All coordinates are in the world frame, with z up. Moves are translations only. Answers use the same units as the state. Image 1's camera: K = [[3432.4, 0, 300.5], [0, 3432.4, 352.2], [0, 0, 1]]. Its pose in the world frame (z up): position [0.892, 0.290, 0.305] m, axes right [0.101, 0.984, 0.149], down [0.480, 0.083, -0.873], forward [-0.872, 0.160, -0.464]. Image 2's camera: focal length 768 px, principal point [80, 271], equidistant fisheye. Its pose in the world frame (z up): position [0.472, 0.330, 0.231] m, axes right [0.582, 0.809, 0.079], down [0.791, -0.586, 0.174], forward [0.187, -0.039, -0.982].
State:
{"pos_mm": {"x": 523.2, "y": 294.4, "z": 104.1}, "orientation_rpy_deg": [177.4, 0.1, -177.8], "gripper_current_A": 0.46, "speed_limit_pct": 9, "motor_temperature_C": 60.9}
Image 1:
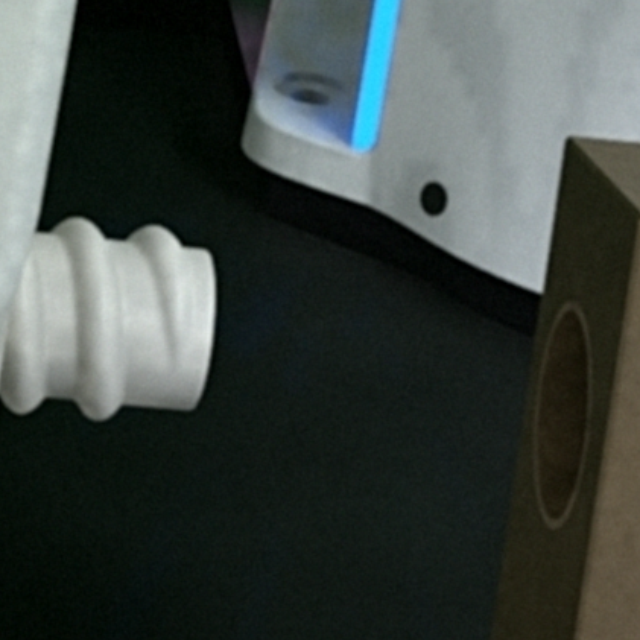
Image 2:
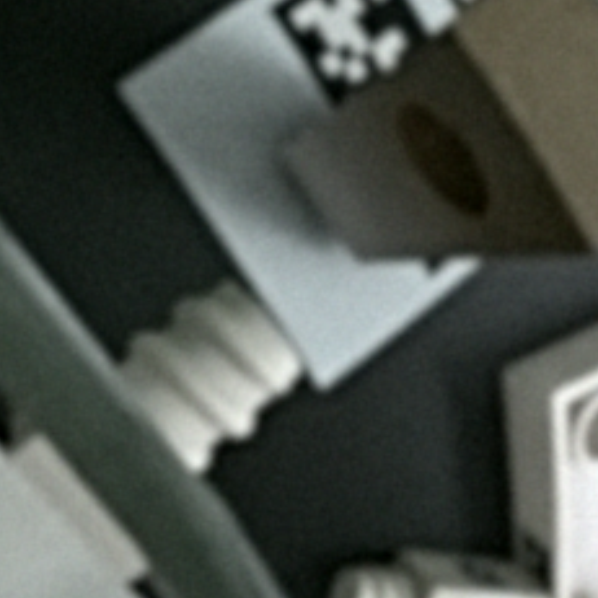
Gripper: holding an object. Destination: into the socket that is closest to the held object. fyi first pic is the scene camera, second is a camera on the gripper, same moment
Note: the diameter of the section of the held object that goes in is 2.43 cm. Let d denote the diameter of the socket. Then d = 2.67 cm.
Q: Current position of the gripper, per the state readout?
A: {"x": 523.2, "y": 294.4, "z": 104.1}
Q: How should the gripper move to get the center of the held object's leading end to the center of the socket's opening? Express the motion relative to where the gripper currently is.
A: {"x": -0.8, "y": 47.7, "z": -8.1}
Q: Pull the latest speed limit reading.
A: 9%
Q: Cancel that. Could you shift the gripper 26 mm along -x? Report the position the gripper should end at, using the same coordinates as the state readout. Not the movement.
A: {"x": 497.2, "y": 294.4, "z": 104.1}
